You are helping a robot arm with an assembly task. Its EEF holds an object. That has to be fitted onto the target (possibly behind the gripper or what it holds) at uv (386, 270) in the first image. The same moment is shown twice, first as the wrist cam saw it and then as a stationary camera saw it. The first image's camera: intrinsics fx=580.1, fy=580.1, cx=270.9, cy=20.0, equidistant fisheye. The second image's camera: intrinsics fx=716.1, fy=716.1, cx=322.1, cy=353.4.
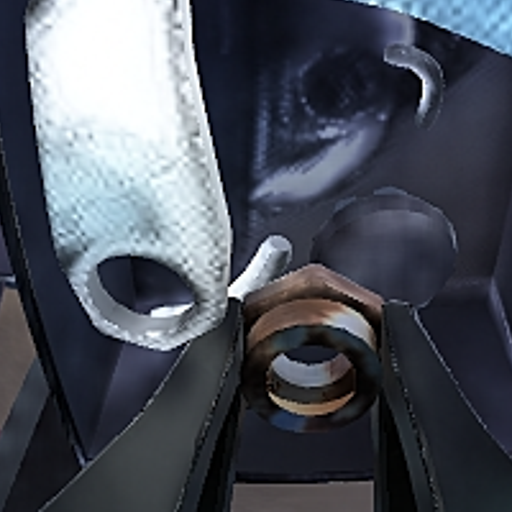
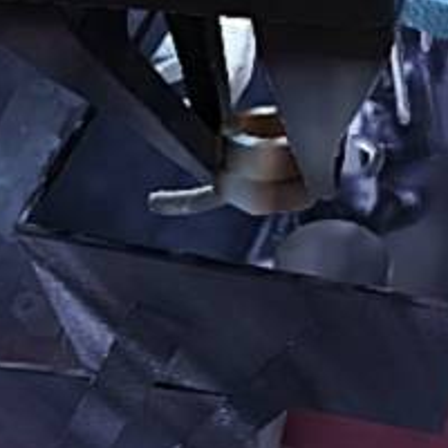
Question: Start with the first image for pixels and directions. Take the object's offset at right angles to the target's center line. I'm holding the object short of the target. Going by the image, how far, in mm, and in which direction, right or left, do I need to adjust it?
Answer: 15.5 mm, right

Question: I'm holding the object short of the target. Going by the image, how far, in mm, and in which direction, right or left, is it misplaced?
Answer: 15.5 mm, left

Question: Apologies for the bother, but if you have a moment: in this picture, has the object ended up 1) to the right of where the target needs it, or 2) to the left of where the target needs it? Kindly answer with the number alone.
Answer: 2

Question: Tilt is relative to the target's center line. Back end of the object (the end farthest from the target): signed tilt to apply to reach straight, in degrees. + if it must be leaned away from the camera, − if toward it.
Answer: 15°

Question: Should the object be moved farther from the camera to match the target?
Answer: Yes

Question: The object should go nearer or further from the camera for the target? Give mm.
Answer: Further, 5.0 mm.

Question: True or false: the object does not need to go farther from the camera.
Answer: False
